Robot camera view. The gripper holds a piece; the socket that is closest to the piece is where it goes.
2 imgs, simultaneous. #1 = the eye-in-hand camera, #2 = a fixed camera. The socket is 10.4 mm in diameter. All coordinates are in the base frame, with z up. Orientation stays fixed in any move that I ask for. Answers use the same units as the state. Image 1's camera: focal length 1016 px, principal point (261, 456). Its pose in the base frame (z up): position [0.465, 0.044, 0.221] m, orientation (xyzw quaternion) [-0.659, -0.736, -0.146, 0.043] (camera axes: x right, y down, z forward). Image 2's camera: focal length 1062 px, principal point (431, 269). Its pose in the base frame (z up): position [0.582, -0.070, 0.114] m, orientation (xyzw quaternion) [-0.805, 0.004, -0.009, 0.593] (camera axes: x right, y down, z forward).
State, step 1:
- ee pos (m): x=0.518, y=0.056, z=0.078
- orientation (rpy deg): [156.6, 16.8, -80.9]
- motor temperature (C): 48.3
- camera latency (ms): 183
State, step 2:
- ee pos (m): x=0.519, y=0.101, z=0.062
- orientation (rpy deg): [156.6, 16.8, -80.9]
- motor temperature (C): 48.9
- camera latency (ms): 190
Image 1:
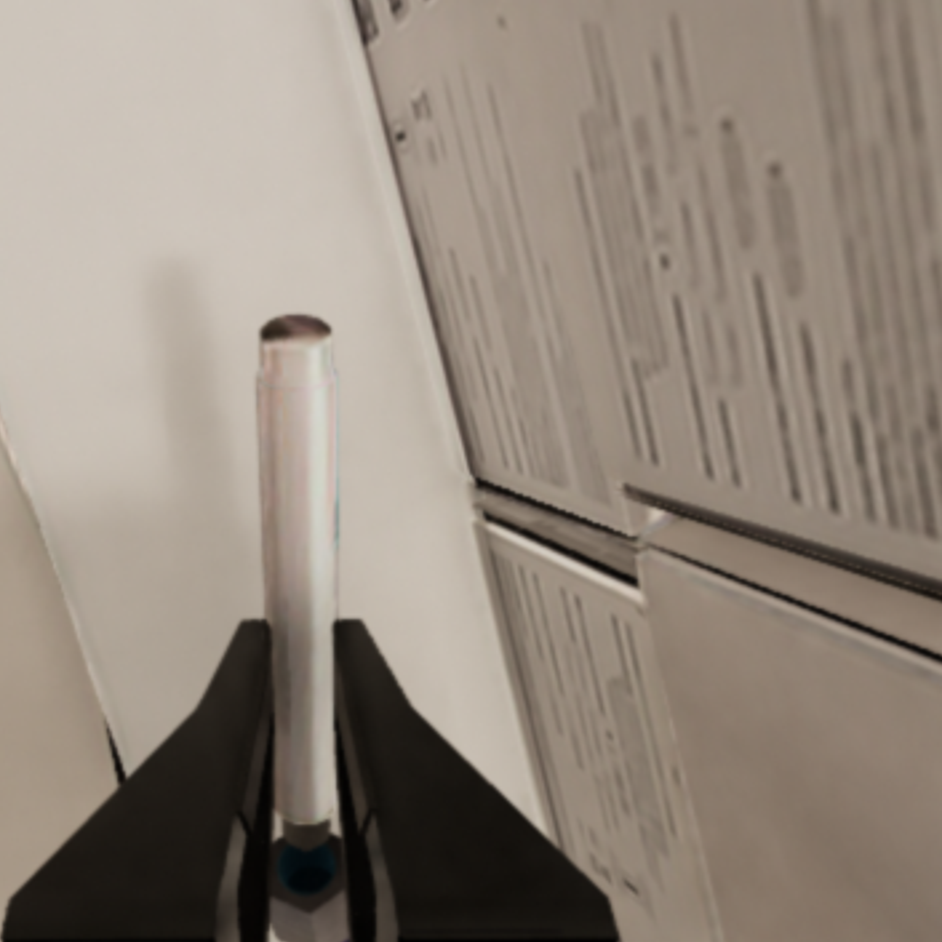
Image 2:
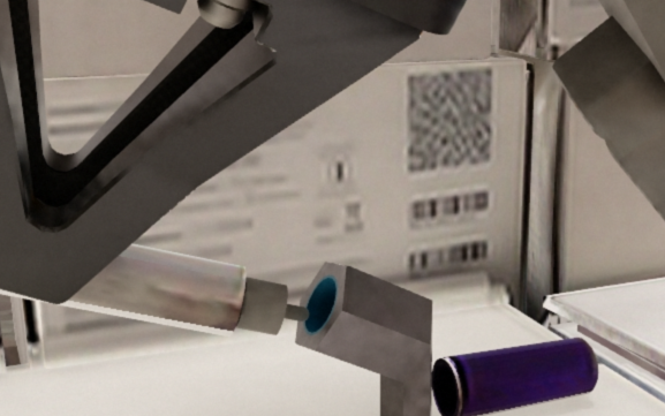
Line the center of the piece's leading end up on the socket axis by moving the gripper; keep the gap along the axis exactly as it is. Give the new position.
x=0.521, y=0.100, z=0.064

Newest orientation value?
[156.6, 16.8, -80.9]
